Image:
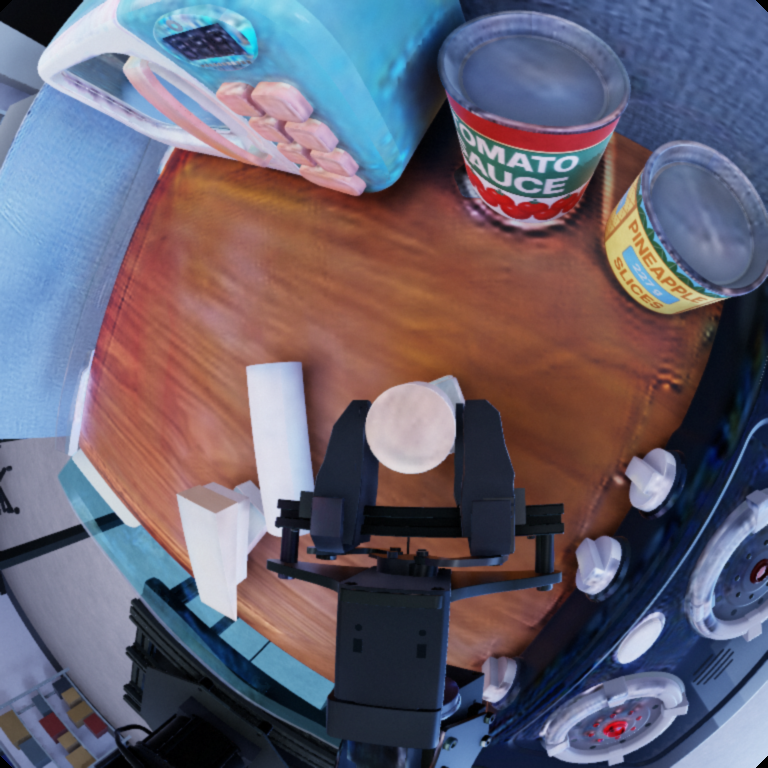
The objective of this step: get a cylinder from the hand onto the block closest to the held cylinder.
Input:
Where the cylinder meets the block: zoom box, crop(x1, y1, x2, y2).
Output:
crop(320, 290, 530, 500)
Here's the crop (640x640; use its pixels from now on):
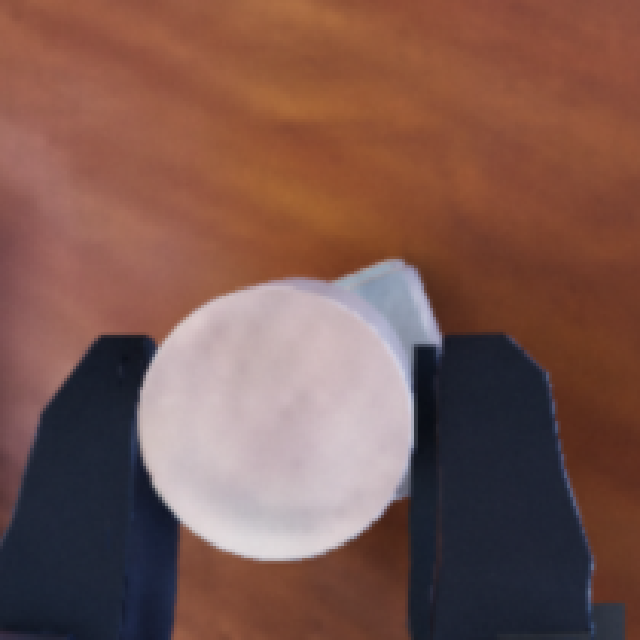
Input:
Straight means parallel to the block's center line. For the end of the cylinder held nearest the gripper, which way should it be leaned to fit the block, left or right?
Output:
left
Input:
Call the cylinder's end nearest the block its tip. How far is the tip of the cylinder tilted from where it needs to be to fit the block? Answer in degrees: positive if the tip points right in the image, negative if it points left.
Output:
-6°
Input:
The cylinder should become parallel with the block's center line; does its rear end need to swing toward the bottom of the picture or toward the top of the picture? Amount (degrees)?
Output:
down, 1°
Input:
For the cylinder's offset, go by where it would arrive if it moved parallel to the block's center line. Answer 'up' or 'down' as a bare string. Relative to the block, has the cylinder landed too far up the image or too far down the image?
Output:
up
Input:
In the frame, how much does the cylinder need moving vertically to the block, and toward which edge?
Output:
2.6 mm, toward the bottom edge
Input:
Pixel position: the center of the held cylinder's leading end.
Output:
(299, 391)
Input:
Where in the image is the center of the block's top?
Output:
(335, 407)
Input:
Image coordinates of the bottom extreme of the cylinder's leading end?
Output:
(297, 502)
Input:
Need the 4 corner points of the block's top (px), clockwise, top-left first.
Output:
(192, 346), (403, 262), (482, 470), (268, 543)
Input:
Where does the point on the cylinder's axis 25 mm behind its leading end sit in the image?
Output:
(278, 420)
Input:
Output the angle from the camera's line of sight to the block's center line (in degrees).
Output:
13°
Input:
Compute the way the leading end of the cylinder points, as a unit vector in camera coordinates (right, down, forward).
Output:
[0.18, -0.03, 0.98]
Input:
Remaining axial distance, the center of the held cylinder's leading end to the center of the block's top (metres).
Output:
Can't tell exactly when looking along the axis: about 0.0000 to 0.0060 m. A look from the side would settle it.
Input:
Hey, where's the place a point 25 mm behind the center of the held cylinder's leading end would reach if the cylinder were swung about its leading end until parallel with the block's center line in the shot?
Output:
(255, 422)
